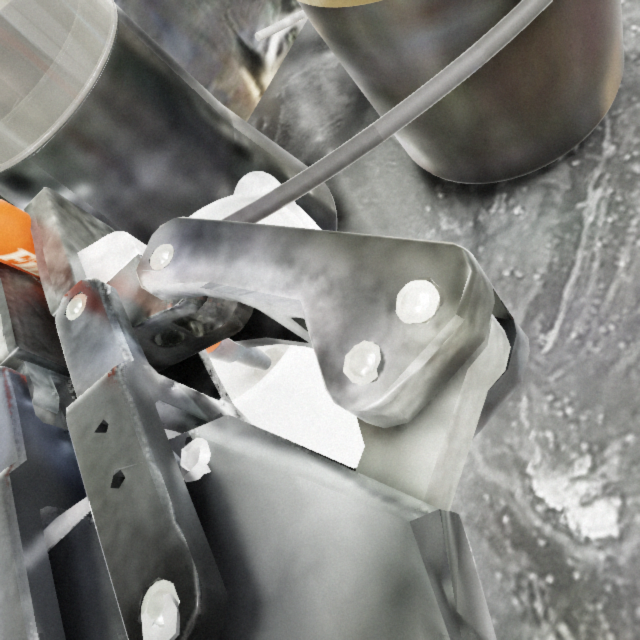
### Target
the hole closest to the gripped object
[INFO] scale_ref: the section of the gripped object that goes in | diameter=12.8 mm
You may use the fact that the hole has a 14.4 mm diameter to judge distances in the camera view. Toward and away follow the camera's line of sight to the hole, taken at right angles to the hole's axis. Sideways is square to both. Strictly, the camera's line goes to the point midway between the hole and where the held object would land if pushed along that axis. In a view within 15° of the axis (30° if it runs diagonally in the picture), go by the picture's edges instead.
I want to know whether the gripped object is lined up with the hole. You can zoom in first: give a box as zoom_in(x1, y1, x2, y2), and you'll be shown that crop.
zoom_in(210, 300, 330, 420)
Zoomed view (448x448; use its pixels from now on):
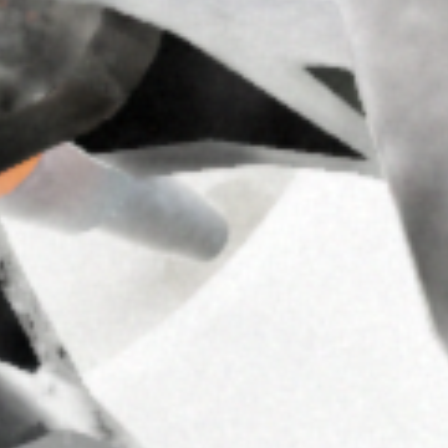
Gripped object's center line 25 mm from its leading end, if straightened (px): [59, 142]
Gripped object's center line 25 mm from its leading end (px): [66, 165]
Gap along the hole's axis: 1 mm
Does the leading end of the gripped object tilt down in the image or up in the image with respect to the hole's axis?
Up
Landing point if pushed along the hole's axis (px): [226, 246]
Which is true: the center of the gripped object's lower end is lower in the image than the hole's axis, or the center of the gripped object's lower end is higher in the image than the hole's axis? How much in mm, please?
0 mm
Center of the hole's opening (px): [227, 248]
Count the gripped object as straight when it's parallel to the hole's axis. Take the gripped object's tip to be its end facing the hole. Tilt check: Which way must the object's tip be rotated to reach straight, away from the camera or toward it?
The tip must be rotated 5° toward the camera.
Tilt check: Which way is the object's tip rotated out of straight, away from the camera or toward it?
The tip is rotated 5° away from the camera.
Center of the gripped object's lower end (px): [219, 242]
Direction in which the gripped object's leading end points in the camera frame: [0.46, 0.32, 0.83]
